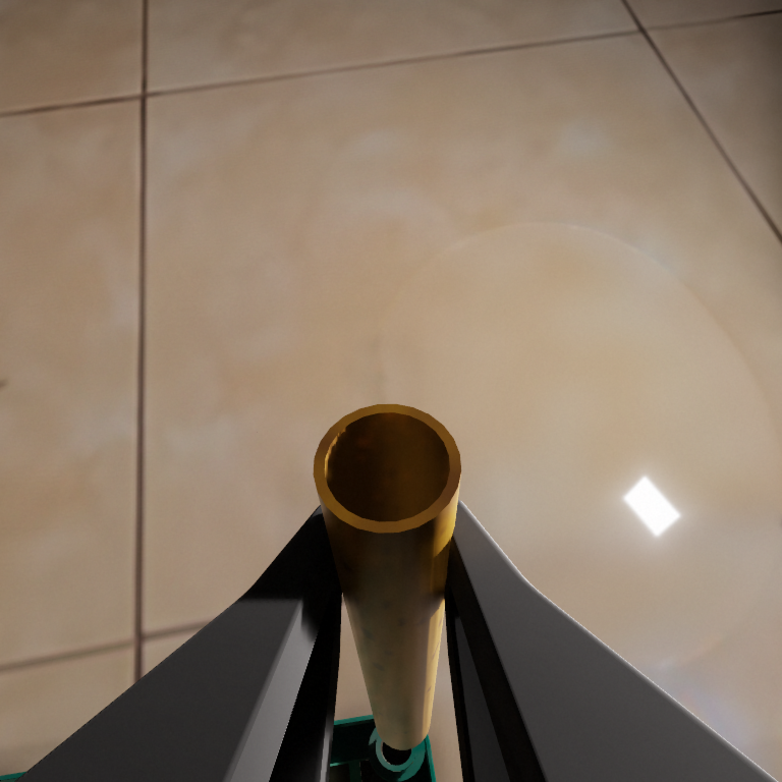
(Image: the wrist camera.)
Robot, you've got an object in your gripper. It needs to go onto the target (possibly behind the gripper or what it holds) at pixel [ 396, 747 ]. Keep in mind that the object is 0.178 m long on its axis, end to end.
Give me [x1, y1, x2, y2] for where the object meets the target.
[340, 622, 500, 782]
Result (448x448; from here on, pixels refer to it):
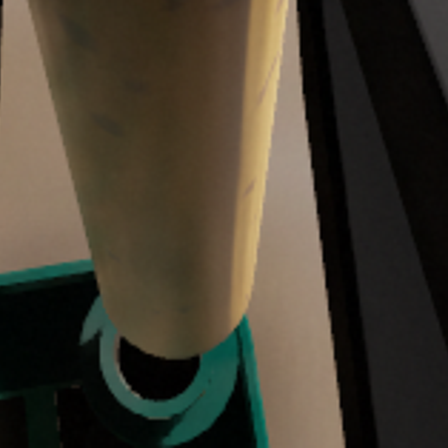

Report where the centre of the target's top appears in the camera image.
(157, 350)

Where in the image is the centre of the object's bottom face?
(175, 271)

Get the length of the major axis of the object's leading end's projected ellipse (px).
172 px

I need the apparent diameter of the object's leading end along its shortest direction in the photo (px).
155 px

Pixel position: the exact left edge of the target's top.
(98, 350)

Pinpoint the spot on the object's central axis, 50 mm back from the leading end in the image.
(169, 179)

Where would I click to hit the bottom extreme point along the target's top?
(157, 418)

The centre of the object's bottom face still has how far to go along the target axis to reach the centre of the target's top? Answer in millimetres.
Unclear when looking along the axis: probably 14 to 43 mm. A side view would settle it.

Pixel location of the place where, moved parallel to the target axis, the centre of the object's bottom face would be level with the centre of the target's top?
(175, 280)

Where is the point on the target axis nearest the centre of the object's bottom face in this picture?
(155, 346)

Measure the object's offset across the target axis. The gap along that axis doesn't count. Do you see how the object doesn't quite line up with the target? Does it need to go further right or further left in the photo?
It needs to go further left.

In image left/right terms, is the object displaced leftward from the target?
No

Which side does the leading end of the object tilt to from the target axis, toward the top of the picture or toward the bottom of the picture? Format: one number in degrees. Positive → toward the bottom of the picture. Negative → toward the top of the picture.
7

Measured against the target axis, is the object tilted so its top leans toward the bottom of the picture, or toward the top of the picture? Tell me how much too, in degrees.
up, 7°

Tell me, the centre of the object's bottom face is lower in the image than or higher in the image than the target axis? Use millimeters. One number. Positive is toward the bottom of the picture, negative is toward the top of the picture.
-8.4

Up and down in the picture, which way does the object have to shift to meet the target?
Down

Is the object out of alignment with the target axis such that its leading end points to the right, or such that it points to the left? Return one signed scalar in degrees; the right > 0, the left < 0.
0
